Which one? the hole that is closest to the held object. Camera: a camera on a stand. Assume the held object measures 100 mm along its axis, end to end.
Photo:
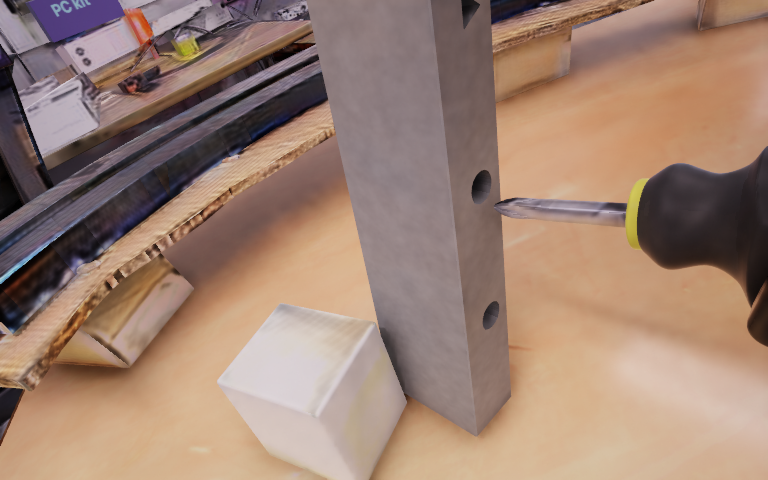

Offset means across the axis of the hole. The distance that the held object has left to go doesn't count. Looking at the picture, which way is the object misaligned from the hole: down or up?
Down
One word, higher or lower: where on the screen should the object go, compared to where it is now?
higher
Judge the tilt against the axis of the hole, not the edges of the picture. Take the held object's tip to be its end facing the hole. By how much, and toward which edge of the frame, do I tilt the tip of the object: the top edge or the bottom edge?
8.3° toward the top edge
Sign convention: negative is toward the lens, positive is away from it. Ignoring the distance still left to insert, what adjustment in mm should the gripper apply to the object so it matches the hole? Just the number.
-1.4
